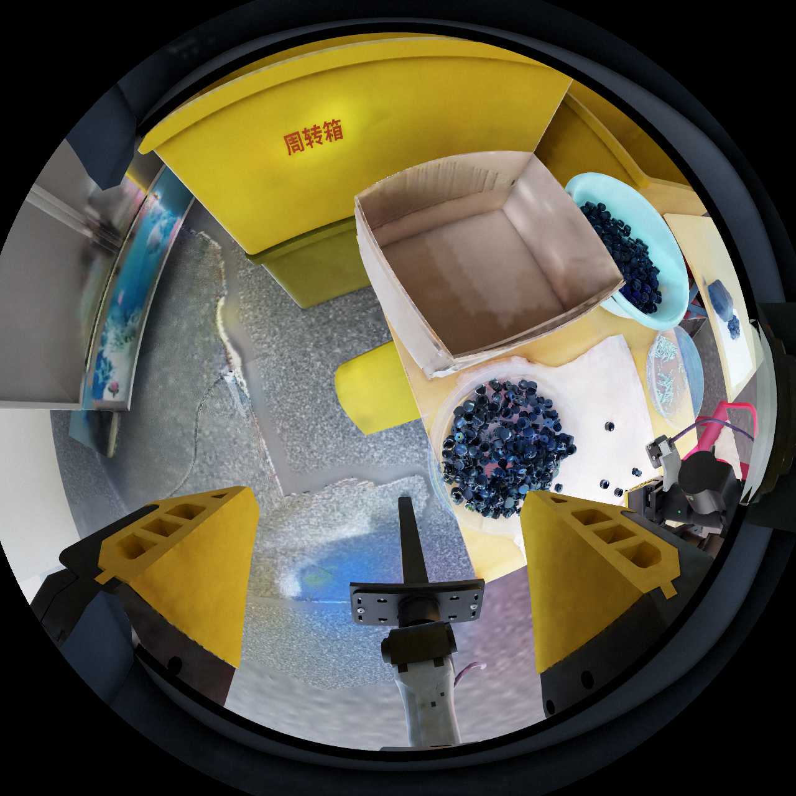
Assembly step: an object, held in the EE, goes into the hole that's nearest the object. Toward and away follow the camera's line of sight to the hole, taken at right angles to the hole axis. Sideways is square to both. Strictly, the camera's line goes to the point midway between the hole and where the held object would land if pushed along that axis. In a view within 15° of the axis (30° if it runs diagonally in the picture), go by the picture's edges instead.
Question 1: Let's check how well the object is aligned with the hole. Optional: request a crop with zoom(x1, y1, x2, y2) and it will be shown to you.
zoom(570, 430, 670, 530)
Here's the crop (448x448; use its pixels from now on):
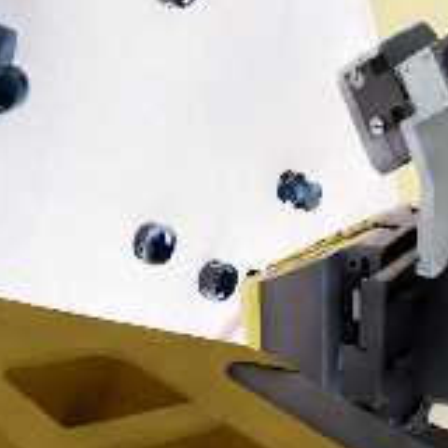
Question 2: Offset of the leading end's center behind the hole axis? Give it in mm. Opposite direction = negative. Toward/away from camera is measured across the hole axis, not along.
-2
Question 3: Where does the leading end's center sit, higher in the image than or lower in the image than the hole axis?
Higher
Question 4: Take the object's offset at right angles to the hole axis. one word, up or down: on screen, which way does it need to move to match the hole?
down
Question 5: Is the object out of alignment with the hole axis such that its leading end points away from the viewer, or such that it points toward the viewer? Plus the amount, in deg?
Can't tell exactly from this view: probably between 16 degrees toward and 14 degrees away. A closer look or another angle would help.
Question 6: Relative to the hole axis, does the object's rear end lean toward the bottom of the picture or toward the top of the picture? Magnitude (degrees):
Can't tell exactly from this view: somewhere between 11 degrees up and 19 degrees down. A closer look or another angle would help.
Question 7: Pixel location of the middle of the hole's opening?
[225, 283]
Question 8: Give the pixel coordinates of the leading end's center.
[249, 284]
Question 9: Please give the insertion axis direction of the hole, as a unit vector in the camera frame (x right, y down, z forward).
[-0.02, 0.04, 1.00]
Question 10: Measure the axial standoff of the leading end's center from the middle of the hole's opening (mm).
15
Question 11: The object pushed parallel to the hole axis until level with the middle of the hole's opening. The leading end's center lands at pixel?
[225, 276]
